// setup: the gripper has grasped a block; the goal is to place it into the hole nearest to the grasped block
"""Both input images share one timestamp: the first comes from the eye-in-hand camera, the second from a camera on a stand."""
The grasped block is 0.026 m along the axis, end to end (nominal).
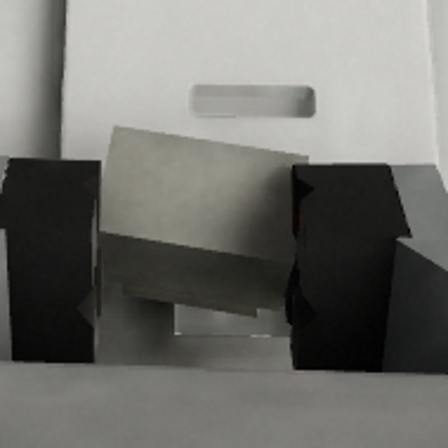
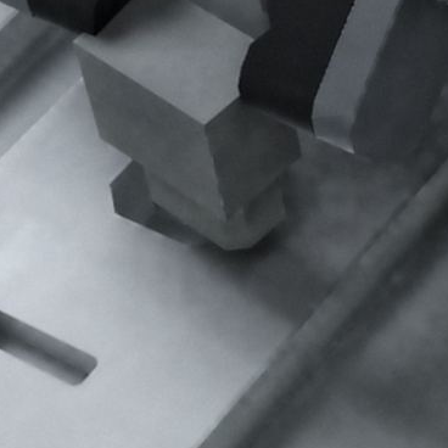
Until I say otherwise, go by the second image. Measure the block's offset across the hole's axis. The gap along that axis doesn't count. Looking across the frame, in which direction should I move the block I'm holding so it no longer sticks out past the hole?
To the left.
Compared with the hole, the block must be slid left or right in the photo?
Left
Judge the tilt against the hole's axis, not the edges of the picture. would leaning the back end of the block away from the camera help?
yes
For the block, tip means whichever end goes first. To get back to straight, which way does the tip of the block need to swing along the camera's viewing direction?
Toward the camera
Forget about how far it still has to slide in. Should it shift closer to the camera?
No
